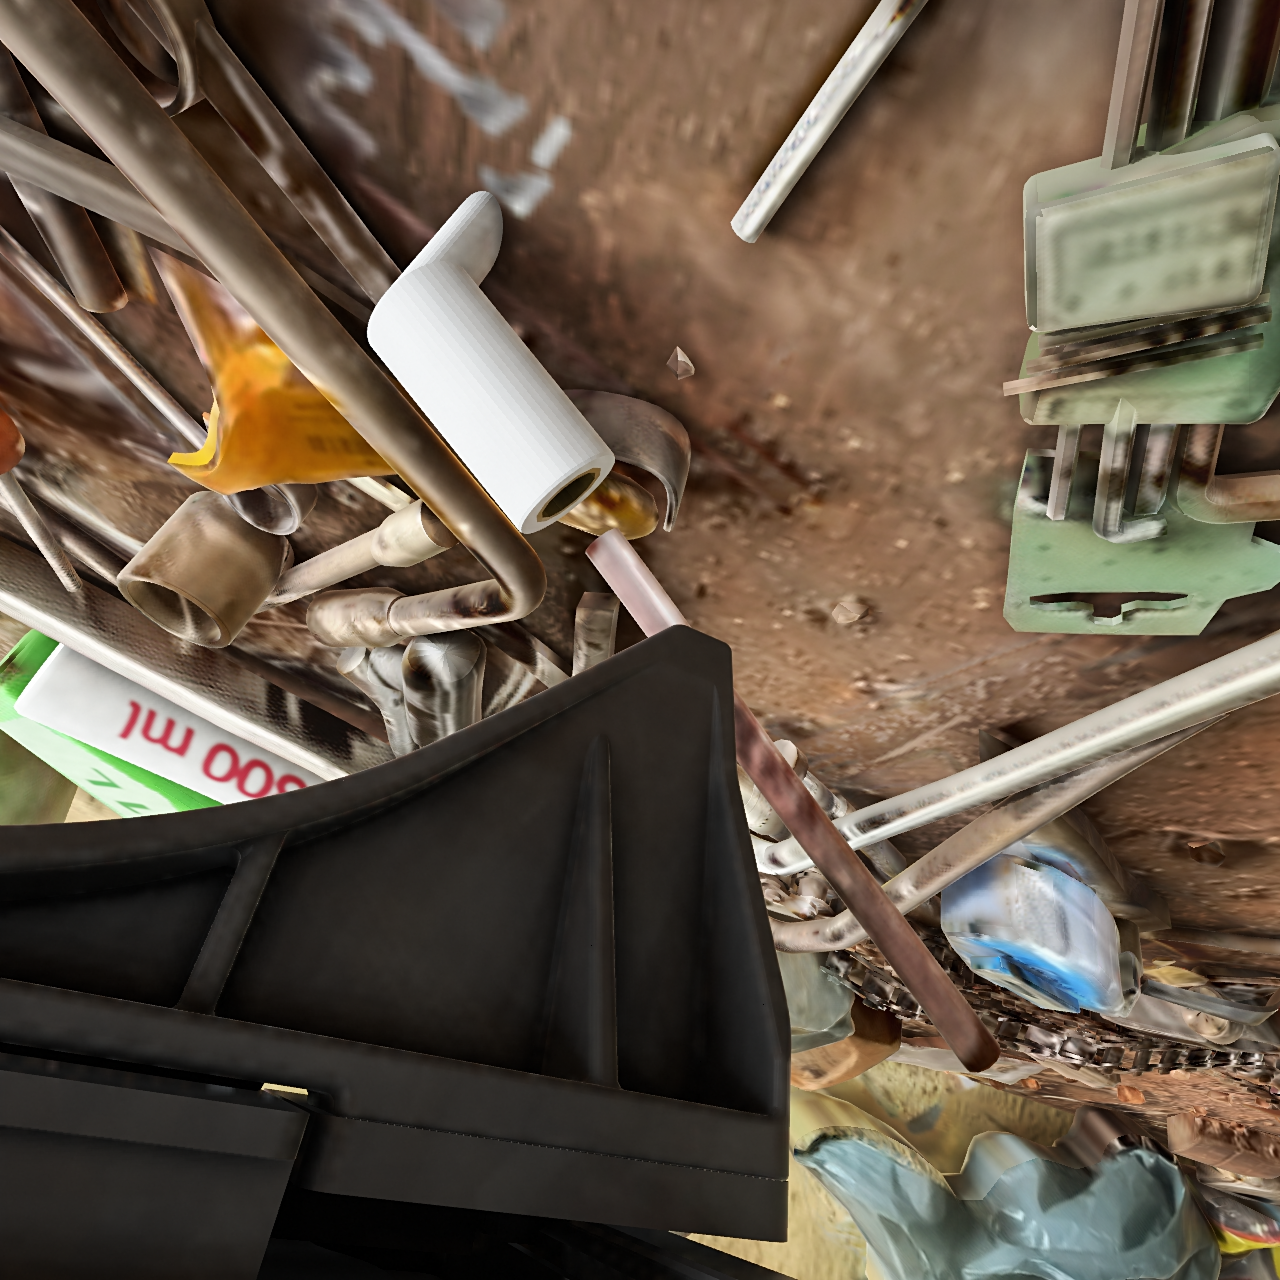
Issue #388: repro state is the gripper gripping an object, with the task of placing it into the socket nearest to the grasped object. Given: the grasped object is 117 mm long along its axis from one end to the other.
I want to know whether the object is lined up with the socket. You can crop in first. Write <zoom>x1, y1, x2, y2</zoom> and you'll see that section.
<zoom>470, 400, 720, 650</zoom>
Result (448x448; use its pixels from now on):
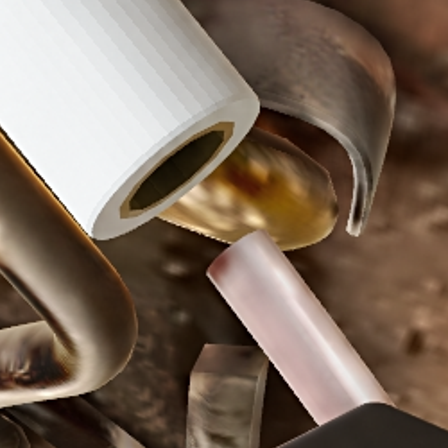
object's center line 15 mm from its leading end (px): x=318, y=363
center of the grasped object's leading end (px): x=235, y=252
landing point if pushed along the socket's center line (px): x=177, y=179
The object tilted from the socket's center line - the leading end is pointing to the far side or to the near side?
far side
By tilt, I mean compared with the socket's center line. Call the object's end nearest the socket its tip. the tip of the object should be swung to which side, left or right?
left
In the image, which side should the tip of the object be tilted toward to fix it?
Left
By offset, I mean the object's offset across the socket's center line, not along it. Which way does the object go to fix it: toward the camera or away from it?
Toward the camera, 3 mm.
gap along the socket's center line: 10 mm
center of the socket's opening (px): x=176, y=170
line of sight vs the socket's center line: 76°
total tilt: 4°
